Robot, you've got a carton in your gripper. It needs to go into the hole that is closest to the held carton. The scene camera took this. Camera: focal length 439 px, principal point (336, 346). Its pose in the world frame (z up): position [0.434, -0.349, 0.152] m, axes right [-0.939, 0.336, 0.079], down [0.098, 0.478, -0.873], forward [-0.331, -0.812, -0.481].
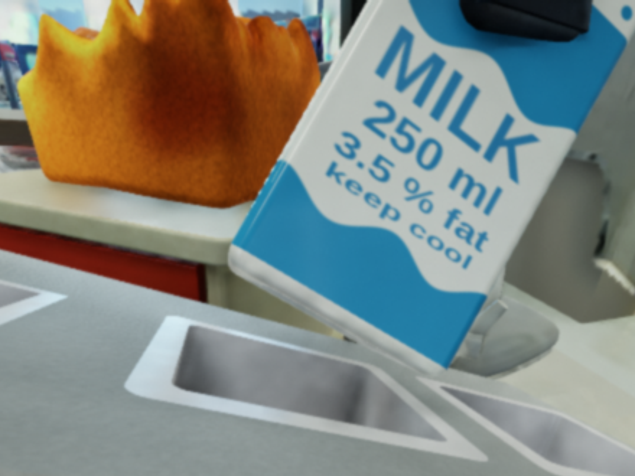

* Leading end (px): (315, 318)
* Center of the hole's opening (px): (300, 374)
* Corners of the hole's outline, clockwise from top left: (189, 323), (366, 367), (453, 444), (169, 387)
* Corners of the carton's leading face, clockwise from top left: (223, 259), (441, 385), (367, 351), (224, 270)
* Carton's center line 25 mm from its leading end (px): (379, 205)
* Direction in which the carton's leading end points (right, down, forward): [-0.49, 0.87, 0.00]
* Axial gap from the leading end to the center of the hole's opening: 11.4 mm
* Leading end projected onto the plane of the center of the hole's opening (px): (299, 374)
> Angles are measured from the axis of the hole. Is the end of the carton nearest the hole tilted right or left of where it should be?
left
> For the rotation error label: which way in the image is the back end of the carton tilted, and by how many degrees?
Right, 12.4°
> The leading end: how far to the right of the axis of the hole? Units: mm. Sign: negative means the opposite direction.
-0.2
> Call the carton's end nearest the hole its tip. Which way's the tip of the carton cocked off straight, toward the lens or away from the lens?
Toward
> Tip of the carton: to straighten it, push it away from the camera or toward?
Away
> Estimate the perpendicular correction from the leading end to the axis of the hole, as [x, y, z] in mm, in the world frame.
[-0.3, -0.3, -0.2]
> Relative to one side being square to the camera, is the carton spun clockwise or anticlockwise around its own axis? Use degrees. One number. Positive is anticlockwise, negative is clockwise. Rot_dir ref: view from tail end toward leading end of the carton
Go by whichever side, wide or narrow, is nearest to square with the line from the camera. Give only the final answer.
11.9
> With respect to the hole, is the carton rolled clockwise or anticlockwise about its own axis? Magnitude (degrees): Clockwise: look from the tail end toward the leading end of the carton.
Clockwise, 3.3°
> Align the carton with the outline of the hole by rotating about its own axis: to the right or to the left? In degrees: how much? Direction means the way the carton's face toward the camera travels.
Right, 3.3°
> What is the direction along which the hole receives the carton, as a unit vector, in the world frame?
[0.32, 0.22, -0.92]
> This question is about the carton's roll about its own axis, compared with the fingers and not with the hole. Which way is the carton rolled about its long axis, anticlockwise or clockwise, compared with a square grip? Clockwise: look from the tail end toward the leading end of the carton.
Clockwise
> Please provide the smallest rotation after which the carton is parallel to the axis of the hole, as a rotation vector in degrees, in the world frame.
[-3, 14, 2]
